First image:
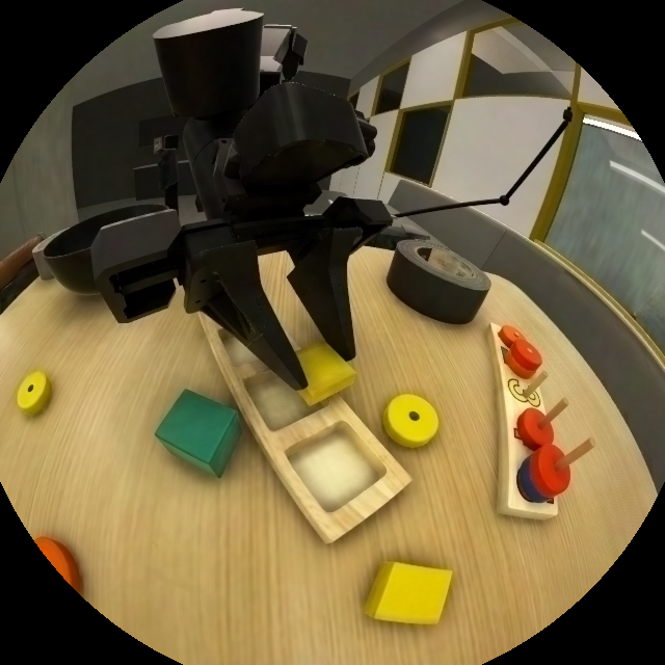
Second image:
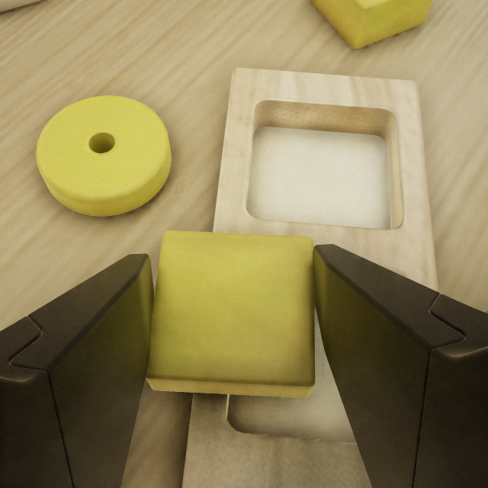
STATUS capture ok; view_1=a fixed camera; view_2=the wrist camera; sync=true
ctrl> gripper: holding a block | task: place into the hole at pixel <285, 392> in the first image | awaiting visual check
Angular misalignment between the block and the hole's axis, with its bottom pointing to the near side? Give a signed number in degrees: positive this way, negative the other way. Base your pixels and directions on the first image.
1

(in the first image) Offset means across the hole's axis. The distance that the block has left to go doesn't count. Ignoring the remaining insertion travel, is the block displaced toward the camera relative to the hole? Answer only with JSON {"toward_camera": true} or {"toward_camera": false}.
{"toward_camera": false}

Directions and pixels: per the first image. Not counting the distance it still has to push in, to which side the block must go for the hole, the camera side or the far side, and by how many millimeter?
To the camera side, 10 mm.

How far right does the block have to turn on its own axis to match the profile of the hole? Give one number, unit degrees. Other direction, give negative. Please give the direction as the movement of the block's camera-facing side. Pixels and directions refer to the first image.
-2

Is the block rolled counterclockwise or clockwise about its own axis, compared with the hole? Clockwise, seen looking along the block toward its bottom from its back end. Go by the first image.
Counterclockwise

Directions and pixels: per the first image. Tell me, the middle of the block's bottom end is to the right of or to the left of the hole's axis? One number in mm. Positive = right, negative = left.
17

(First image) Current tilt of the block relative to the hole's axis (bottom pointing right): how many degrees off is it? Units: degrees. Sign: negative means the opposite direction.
-1

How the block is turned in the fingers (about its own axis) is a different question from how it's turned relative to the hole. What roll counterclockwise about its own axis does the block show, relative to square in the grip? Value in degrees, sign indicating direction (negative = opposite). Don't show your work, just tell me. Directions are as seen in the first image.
-6
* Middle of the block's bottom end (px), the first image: x=316, y=376
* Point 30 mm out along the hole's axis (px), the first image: x=287, y=357
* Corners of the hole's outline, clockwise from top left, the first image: x=241, y=380, x=297, y=359, x=332, y=403, x=271, y=433
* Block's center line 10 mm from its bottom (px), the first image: x=318, y=365
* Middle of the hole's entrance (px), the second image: x=322, y=346
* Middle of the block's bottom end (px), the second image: x=234, y=320
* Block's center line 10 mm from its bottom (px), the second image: x=233, y=302
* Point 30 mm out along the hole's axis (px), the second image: x=347, y=291
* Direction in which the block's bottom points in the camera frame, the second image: [0.00, 0.48, 0.88]
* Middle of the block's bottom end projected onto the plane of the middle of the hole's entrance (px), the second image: x=234, y=330
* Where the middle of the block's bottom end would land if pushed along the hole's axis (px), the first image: x=315, y=382
